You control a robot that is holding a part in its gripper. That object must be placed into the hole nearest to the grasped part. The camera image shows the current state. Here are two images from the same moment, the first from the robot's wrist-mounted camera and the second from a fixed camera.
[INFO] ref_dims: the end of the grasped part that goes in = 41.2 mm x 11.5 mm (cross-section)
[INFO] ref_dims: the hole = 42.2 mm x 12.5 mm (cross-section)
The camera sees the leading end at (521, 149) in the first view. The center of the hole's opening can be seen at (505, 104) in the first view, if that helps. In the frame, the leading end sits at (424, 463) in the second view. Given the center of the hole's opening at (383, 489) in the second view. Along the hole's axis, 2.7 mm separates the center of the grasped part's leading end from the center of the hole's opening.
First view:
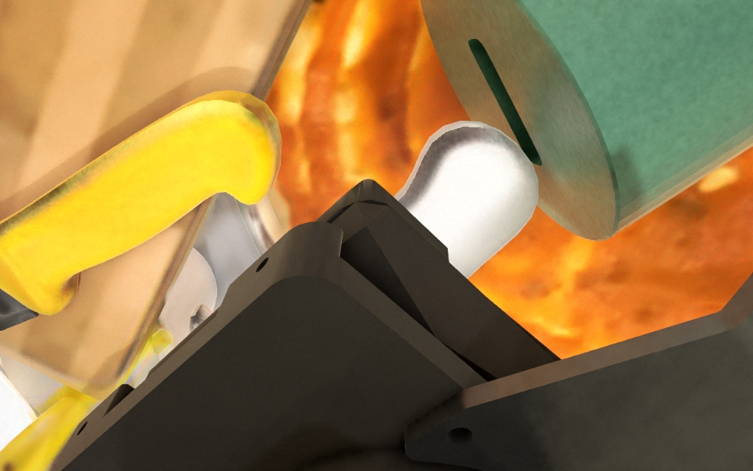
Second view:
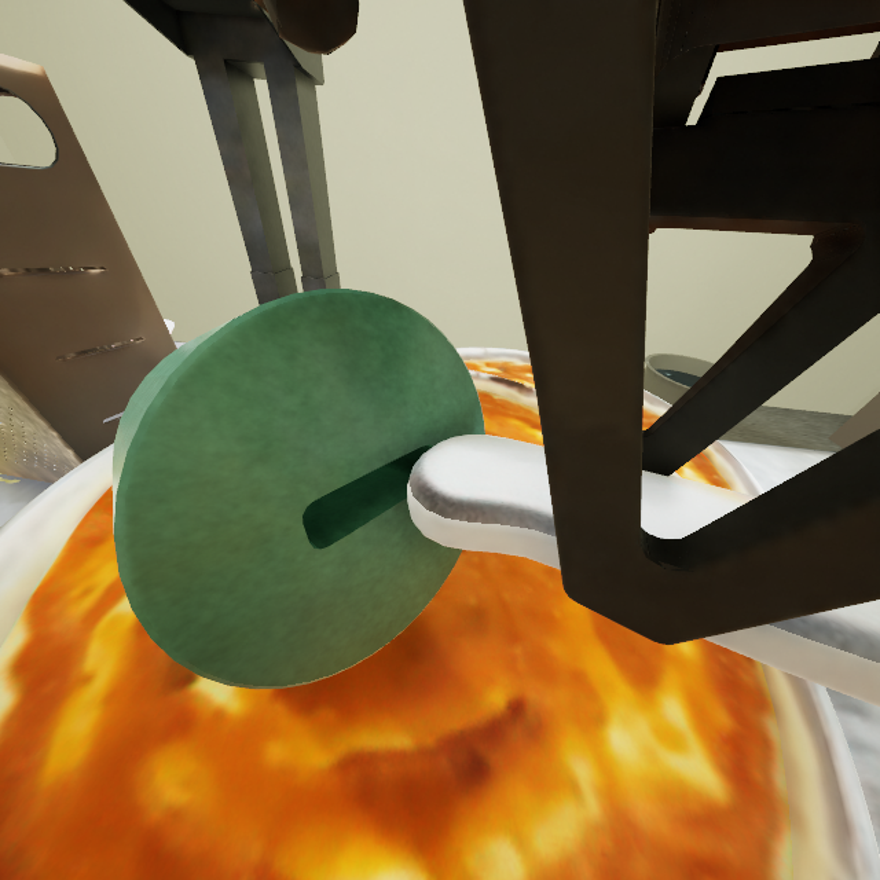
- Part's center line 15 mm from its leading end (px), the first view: (481, 181)
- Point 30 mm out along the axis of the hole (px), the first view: (419, 160)
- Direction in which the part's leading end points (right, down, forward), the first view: [0.74, -0.62, -0.26]
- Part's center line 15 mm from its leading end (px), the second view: (472, 479)
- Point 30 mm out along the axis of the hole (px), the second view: (476, 526)
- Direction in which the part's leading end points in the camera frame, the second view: [-0.86, -0.25, 0.45]
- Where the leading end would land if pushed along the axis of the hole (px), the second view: (418, 461)
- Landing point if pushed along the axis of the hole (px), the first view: (529, 144)
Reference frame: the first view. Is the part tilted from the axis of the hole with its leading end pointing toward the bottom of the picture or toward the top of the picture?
Up
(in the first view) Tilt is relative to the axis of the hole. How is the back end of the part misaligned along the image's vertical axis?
Tilted down
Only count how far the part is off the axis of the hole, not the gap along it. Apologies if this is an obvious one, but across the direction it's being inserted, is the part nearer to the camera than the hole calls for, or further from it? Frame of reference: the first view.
further
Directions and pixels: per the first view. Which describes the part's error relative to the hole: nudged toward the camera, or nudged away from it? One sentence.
It's nudged away from the camera.
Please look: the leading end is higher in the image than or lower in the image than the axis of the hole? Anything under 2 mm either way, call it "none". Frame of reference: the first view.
Lower
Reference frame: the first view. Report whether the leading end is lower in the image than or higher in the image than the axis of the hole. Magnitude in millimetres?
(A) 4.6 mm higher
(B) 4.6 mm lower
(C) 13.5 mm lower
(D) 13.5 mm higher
C
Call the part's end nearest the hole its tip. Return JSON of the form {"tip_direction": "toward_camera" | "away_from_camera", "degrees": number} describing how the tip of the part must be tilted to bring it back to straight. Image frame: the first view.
{"tip_direction": "away_from_camera", "degrees": 15}
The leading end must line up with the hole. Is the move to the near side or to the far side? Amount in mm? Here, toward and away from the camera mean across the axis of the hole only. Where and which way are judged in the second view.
Near side, 9.0 mm
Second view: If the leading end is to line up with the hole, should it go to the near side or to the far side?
Near side
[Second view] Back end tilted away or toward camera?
away
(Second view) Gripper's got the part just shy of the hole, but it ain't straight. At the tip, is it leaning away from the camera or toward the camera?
Toward
